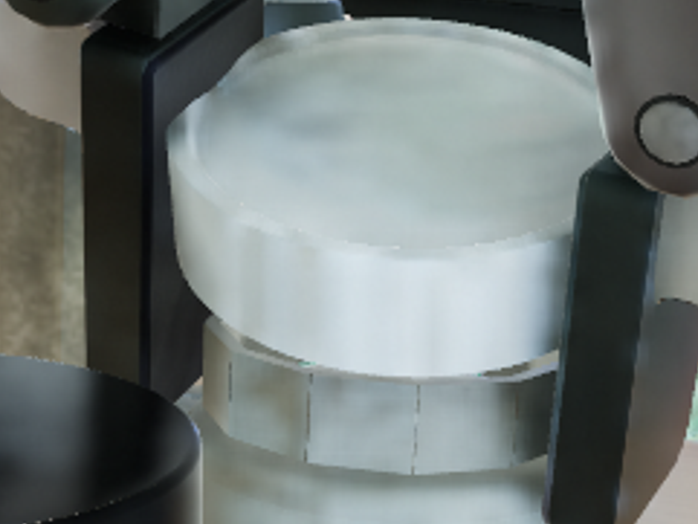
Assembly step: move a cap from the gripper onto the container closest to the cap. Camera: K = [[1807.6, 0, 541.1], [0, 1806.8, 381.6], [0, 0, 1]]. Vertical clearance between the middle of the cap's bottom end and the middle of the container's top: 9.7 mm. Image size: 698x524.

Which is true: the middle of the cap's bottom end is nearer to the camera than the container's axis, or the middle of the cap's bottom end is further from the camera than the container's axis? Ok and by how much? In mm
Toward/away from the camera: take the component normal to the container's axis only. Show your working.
Bottom at (409,239), container at (400,329)
Gap along the axis ≈ 9.7 mm
Pushed straight on, it lands at (402,341)
Its miss has a component of 12.4 px nearer to the camera
Scale that way ≈ 2.82 px/mm
Offset = 12.4 / 2.82 = 4.4 mm
Answer: nearer, 4.4 mm
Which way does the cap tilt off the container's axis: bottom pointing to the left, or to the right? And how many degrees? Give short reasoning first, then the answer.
Bottom at (409,239)
10 mm back along its center line: (411,143)
If it were straight, that would be at (416,129)
The difference has a component of 3.5 px to the left
At about 11.36 px/mm, that's 3.5 / 11.36 = 0.3 mm
Its tail end leans asin(0.3 / 10) = 2° that way, so its bottom points to the right
Answer: right, 2°
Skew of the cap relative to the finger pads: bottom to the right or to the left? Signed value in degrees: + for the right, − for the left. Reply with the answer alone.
0
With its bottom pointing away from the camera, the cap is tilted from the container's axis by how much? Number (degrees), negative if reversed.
+21
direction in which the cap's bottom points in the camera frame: [-0.07, 0.79, 0.61]
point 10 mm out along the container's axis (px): (406,225)
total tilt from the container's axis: 21°
